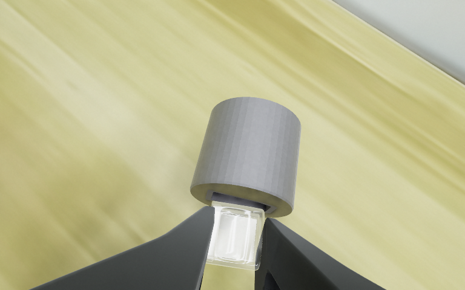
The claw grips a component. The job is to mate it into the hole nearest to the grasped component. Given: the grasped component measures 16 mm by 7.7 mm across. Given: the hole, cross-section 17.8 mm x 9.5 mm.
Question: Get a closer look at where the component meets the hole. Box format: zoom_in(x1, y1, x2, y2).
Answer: zoom_in(160, 150, 300, 290)
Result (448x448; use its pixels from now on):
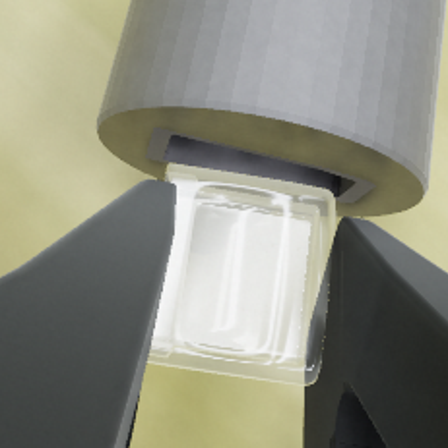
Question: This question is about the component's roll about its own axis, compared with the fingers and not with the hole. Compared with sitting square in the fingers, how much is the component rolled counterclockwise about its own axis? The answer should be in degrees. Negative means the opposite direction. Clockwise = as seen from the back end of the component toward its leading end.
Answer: 6
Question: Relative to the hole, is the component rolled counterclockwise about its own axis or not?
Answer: yes
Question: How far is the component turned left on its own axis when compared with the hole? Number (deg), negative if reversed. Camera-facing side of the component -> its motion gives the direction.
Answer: 7
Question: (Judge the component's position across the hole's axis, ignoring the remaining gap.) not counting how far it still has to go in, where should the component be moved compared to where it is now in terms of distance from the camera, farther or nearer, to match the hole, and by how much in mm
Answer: farther, 2 mm
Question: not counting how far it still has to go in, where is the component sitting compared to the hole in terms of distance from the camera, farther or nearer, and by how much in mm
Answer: nearer, 2 mm
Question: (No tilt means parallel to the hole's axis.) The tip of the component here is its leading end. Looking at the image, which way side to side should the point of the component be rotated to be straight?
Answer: Right
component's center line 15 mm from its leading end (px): [227, 352]
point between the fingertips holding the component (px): [243, 261]
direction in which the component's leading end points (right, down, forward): [0.14, -0.89, 0.43]
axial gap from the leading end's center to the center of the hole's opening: 0.002 m
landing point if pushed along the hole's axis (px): [254, 164]
